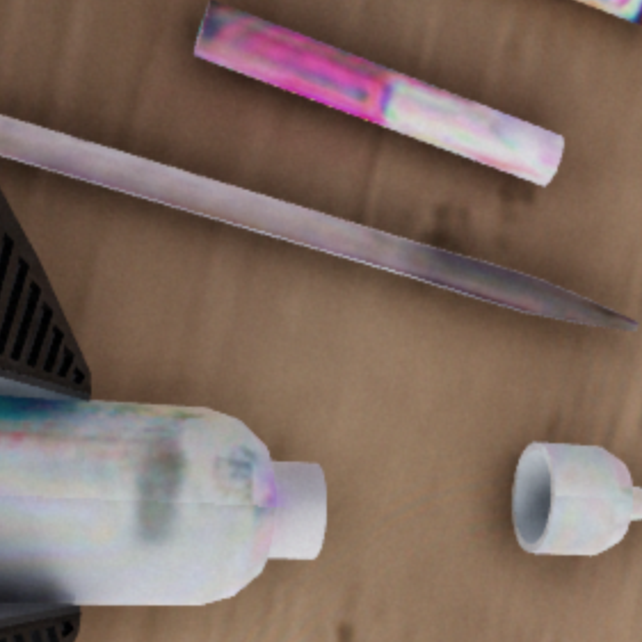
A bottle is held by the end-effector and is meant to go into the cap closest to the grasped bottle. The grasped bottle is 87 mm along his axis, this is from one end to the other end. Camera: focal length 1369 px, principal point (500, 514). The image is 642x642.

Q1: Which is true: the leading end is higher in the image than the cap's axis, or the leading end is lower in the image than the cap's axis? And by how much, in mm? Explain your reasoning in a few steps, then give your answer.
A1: Leading end at (314, 511), cap at (532, 497)
Gap along the axis ≈ 41.4 mm
Pushed straight in, it lands at (549, 522)
Its miss has a component of 24.5 px down in the image
Scale that way ≈ 5.71 px/mm
Offset = 24.5 / 5.71 = 4.3 mm
Answer: lower, 4.3 mm
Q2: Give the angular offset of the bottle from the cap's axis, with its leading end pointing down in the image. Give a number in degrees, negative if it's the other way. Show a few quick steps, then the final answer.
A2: Leading end at (314, 511)
30 mm back along its center line: (123, 503)
If it were straight, that would be at (122, 501)
The difference has a component of 2.1 px down in the image
At about 6.52 px/mm, that's 2.1 / 6.52 = 0.3 mm
Its back end leans asin(0.3 / 30) = 1° that way, so its leading end points up in the image
Answer: -1
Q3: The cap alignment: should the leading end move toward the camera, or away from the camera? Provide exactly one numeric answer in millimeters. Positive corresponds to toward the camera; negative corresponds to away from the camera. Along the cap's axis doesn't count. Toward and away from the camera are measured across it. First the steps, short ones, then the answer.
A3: Leading end at (314, 511), cap at (532, 497)
Gap along the axis ≈ 41.4 mm
Pushed straight in, it lands at (549, 522)
Its miss has a component of 18.0 px toward the camera
Scale that way ≈ 2.23 px/mm
Offset = 18.0 / 2.23 = 8.1 mm
Answer: -8.1
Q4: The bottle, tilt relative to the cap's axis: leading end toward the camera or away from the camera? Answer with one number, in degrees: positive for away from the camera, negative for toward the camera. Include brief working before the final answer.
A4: If it were straight, the bottle would be seen about 76° from end-on
It's seen about 75° from end-on
Its back end leans 76 - 75 = 1° toward the camera, so its leading end points away from the camera
Answer: 1
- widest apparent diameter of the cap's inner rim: 94 px
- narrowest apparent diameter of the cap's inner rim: 36 px
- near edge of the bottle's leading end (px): (326, 512)
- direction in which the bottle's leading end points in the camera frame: [0.92, 0.04, 0.38]
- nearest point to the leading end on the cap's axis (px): (304, 484)
